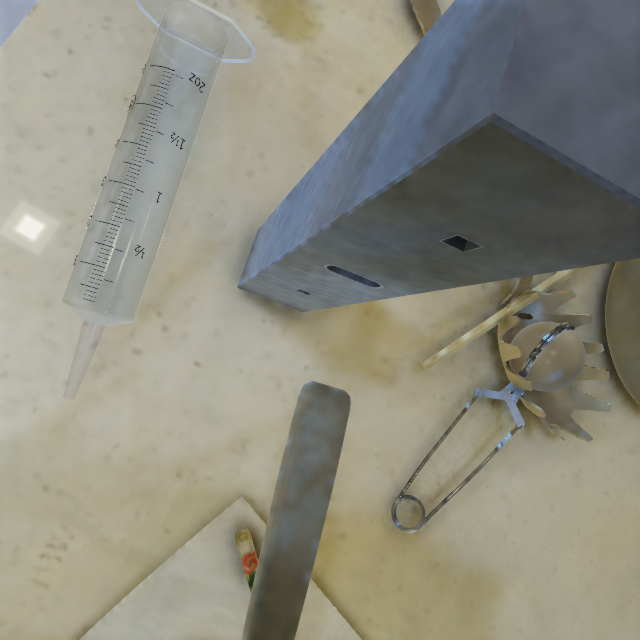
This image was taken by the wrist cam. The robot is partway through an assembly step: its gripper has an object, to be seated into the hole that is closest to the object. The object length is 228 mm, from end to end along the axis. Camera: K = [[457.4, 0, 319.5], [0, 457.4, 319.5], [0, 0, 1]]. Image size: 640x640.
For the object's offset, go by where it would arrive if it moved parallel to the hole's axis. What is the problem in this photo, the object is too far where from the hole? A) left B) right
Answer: B
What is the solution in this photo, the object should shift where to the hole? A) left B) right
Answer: A
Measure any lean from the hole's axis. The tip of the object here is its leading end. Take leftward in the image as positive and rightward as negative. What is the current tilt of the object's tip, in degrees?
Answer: 3.9°
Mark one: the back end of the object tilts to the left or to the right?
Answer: right
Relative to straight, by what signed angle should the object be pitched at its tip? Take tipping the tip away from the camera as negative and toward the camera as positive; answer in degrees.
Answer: +7.1°
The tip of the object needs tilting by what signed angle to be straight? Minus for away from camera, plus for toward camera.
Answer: +7.1°
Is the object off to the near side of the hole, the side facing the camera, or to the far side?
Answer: near
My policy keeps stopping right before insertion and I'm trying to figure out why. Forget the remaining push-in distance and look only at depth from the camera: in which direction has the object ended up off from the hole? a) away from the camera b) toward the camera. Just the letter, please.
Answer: b
